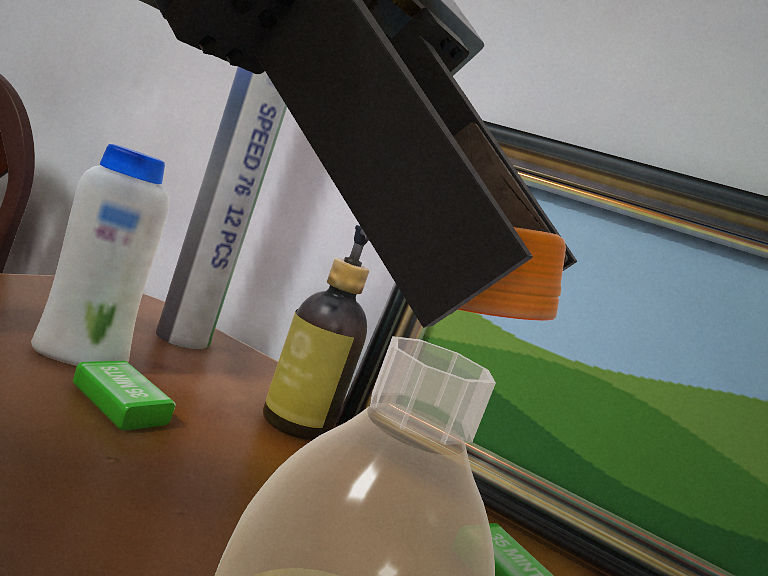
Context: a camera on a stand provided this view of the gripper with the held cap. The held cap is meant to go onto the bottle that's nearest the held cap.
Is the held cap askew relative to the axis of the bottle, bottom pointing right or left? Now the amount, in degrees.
12° right
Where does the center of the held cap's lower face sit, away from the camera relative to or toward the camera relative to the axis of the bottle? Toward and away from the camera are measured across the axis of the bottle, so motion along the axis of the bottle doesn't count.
Away
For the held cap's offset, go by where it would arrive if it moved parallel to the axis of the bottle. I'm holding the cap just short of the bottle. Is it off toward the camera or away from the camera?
It's off away from the camera.
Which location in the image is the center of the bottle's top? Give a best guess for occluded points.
(442, 358)
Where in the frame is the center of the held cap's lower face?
(486, 307)
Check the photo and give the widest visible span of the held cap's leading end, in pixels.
138
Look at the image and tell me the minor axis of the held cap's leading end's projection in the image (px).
13
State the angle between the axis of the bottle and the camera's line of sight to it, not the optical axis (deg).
77
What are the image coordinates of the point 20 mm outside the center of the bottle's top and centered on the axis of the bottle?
(472, 278)
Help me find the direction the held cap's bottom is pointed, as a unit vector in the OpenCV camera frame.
[-0.14, 0.99, 0.09]
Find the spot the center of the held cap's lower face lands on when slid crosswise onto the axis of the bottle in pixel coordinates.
(464, 301)
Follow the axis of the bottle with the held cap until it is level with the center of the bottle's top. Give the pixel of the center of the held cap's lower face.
(464, 363)
